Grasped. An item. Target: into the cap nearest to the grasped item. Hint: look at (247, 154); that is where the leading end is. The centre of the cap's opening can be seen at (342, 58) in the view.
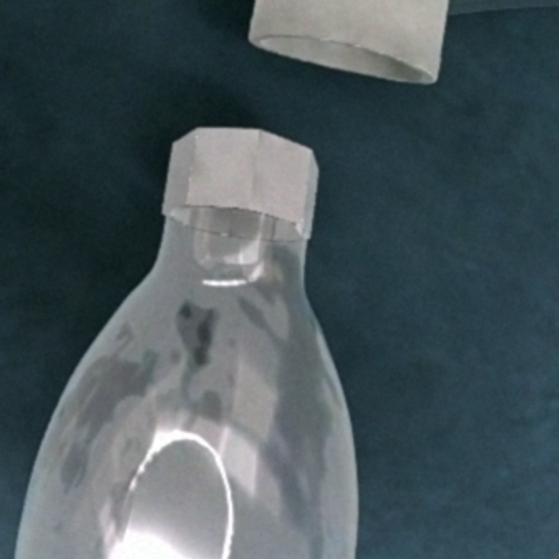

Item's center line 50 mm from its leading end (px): (206, 421)
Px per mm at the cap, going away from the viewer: 0.9
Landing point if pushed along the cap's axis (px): (263, 45)

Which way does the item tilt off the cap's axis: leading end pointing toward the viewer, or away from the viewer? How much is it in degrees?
Away, 23°

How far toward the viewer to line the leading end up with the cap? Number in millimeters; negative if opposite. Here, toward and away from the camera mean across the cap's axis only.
2

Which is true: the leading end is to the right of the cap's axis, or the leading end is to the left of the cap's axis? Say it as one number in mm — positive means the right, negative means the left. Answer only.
-14

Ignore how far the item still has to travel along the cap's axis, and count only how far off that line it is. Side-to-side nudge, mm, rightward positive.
14 mm

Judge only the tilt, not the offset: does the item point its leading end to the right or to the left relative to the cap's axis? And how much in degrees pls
Left, 2°

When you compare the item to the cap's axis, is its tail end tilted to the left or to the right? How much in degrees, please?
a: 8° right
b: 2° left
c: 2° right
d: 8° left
c
